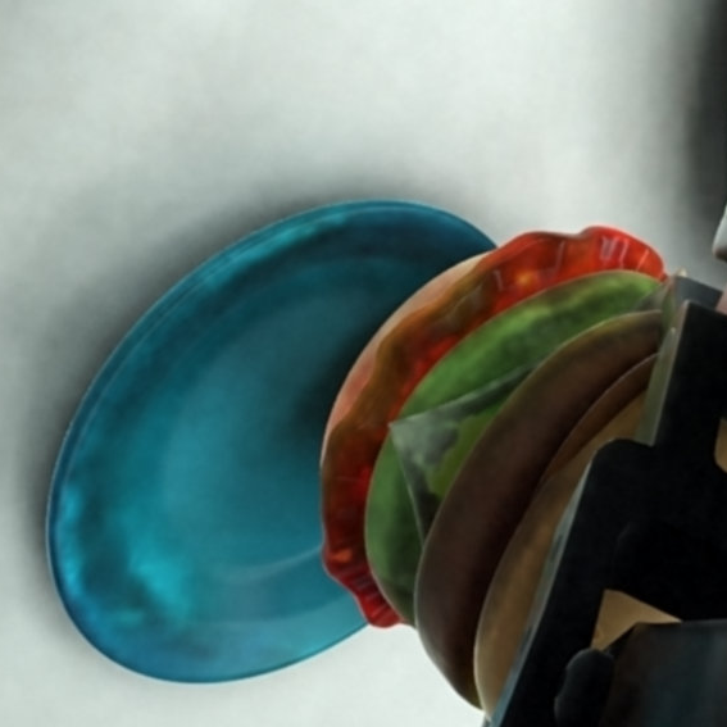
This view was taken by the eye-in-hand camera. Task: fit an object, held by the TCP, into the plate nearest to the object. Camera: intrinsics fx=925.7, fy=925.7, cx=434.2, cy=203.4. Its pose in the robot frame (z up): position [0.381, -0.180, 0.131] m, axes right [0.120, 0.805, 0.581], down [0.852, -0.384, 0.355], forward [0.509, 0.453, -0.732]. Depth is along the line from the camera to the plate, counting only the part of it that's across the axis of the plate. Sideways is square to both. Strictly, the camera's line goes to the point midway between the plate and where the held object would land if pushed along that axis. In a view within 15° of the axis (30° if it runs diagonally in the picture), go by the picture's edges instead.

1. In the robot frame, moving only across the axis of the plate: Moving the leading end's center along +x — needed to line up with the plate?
Yes

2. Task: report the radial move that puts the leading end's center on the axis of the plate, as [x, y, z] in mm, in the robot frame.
[5.3, -24.4, 0.0]

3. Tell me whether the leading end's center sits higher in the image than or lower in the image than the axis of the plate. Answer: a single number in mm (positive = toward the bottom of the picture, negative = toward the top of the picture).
-24.3

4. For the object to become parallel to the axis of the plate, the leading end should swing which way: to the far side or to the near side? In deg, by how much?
1.0° to the far side

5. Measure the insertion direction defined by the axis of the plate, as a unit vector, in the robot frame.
[0.00, 0.00, -1.00]

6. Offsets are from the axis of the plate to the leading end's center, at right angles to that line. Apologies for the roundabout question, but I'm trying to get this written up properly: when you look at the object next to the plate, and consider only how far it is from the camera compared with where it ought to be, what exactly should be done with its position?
Move it closer to the camera

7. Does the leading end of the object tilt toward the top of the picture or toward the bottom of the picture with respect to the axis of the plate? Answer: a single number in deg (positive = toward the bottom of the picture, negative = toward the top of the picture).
-1.1

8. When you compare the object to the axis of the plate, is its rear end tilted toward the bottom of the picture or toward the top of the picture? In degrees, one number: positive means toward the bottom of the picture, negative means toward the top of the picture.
+1.1

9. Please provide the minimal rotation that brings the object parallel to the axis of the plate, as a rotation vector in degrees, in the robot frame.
[-1, -1, 0]

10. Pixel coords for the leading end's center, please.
(466, 398)

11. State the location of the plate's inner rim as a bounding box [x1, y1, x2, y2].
[77, 223, 522, 668]

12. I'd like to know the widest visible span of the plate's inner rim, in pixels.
524

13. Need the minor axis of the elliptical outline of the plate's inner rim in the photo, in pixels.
344

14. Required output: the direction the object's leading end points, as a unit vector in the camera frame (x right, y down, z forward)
[-0.58, -0.38, 0.72]

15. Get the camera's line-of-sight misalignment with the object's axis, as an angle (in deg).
52.4

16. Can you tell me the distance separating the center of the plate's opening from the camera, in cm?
17.8 cm

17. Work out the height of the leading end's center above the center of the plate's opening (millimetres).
10.1

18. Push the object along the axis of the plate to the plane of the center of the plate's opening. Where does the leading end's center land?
(435, 372)

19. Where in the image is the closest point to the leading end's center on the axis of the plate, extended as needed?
(361, 487)
